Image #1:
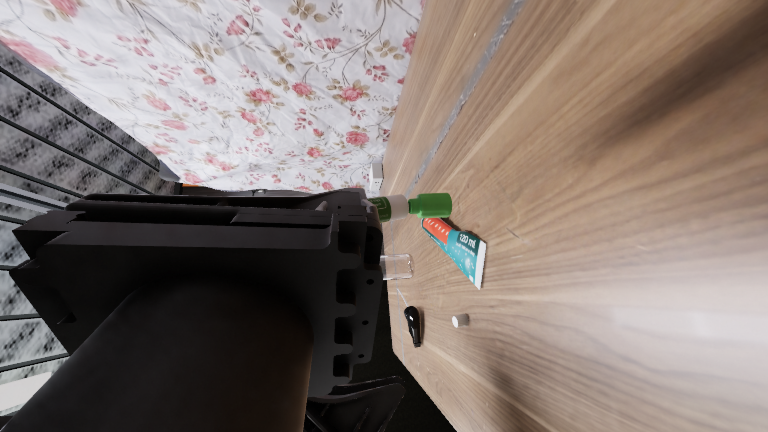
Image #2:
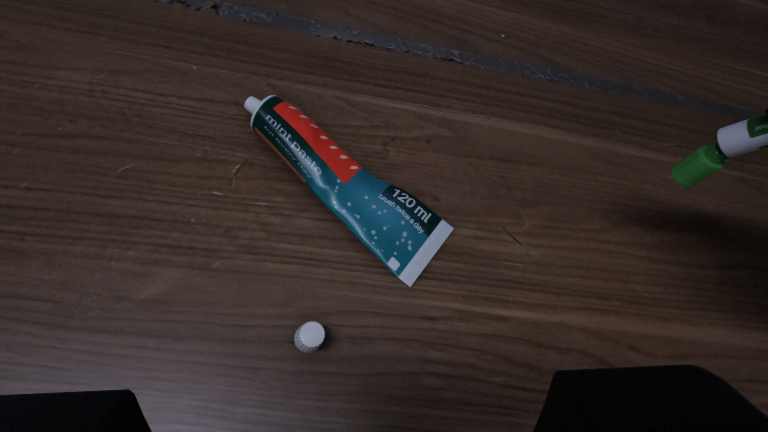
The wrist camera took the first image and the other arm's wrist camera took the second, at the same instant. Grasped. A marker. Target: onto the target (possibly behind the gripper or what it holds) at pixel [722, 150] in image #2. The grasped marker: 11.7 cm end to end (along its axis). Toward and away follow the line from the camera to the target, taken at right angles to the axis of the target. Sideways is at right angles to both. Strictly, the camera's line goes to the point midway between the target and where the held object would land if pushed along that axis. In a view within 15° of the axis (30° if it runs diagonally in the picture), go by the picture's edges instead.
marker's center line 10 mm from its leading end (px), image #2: (746, 136)
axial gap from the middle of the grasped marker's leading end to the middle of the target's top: 4 mm
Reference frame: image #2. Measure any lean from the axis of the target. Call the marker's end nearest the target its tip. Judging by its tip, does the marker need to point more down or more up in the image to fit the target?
down
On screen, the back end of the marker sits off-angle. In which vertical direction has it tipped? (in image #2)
Down
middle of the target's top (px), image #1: (409, 206)
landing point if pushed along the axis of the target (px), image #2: (717, 147)
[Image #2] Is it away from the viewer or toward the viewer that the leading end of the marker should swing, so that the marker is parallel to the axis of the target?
away
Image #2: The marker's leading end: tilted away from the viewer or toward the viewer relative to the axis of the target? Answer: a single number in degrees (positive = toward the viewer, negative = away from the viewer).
7
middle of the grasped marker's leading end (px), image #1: (402, 206)
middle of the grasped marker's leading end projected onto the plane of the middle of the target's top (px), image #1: (408, 206)
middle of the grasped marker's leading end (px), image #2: (724, 143)
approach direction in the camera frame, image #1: [0.99, -0.04, 0.15]
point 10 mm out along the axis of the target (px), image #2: (738, 139)
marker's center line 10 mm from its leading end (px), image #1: (389, 208)
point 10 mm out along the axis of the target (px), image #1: (394, 207)
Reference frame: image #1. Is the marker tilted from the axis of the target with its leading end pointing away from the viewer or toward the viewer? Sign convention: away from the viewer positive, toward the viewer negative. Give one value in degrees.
20
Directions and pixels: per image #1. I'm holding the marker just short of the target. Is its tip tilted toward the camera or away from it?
Away from the camera.
